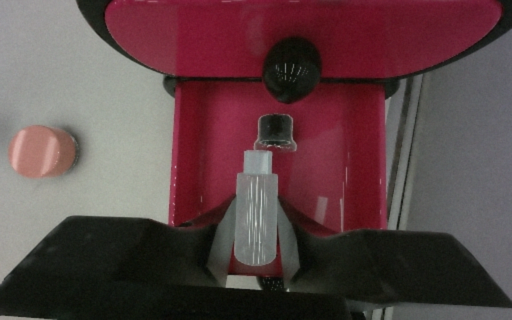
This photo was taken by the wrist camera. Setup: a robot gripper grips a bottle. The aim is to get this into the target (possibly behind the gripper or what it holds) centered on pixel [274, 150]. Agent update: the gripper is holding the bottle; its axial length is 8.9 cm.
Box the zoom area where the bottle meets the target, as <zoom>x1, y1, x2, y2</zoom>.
<zoom>200, 120, 320, 240</zoom>
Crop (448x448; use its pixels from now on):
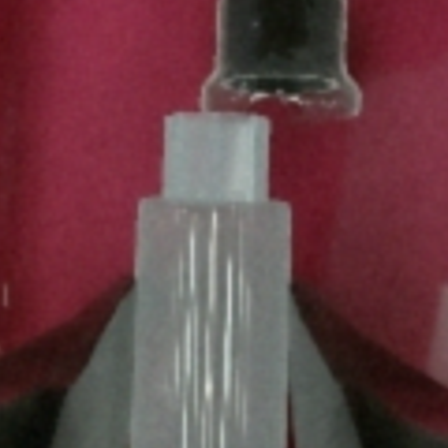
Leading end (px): [217, 117]
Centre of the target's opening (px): [279, 112]
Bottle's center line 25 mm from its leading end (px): [214, 223]
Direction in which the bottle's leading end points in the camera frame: [0.03, -1.00, 0.05]
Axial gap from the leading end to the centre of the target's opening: 2.1 mm
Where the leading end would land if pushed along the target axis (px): [217, 109]

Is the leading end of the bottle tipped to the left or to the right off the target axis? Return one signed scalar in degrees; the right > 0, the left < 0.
0

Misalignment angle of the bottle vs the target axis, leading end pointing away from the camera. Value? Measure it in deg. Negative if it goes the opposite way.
0

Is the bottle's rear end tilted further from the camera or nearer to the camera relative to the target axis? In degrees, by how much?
0 degrees

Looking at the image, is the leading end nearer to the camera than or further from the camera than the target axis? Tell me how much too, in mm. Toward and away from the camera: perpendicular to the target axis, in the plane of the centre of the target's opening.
Unclear from this view: probably between 19.0 mm nearer and 9.0 mm further. A closer look or another angle would help.
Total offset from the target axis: 15.1 mm
